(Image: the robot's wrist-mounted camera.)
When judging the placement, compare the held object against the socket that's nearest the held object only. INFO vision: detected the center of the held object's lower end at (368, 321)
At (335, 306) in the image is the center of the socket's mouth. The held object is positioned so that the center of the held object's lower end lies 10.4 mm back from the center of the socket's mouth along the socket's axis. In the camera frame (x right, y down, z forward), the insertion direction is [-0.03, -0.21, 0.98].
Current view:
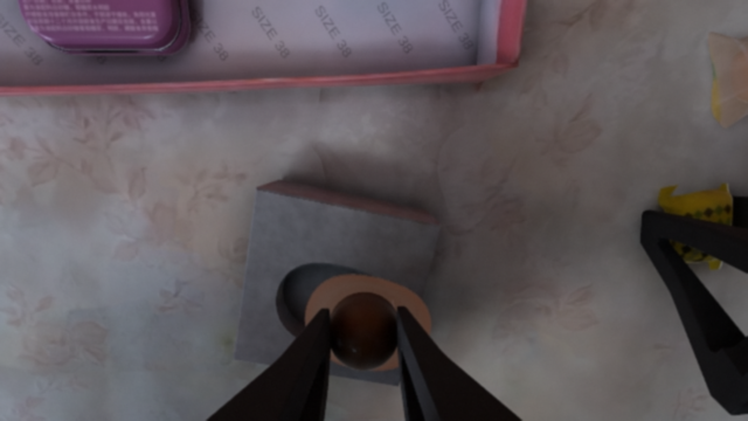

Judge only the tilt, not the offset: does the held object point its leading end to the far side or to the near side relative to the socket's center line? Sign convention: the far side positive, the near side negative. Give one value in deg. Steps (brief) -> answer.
If it were straight, the held object would be seen about 33° from end-on
It's seen about 28° from end-on
Its tail end leans 33 - 28 = 5° to the near side, so its leading end points to the far side
Answer: 5
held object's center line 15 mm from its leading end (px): (368, 343)
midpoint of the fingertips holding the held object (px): (363, 320)
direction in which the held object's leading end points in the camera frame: [-0.02, -0.13, 0.99]
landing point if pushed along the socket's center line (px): (368, 307)
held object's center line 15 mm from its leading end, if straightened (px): (368, 346)
